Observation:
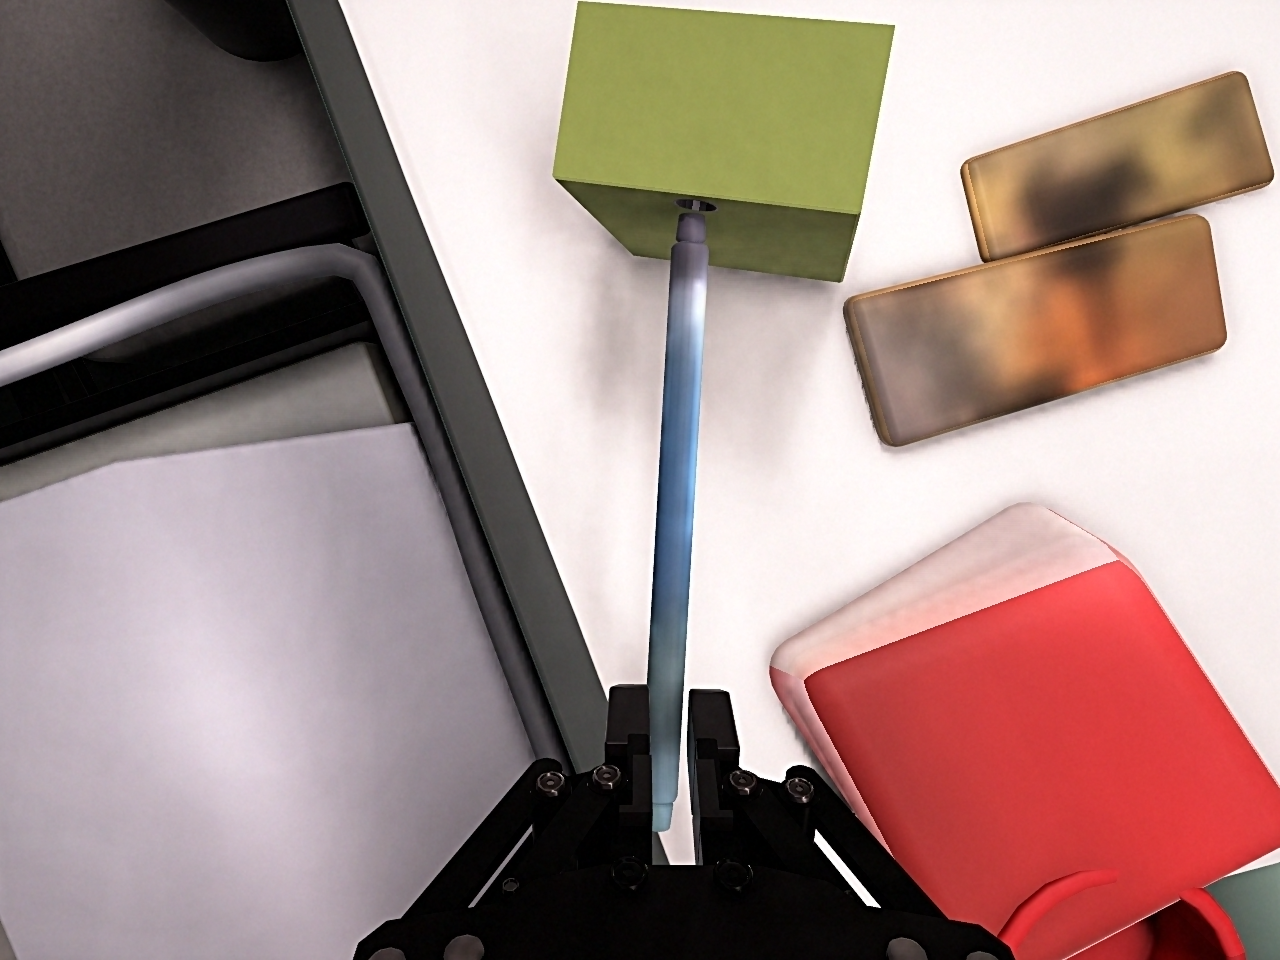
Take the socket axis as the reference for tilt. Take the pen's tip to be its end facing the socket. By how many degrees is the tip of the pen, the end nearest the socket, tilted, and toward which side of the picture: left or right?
6.1° to the left

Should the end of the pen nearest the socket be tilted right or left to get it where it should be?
right

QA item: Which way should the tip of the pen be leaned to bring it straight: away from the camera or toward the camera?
The tip should be leaned 3.8° toward the camera.

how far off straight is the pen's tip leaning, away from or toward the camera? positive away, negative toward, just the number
+3.8°
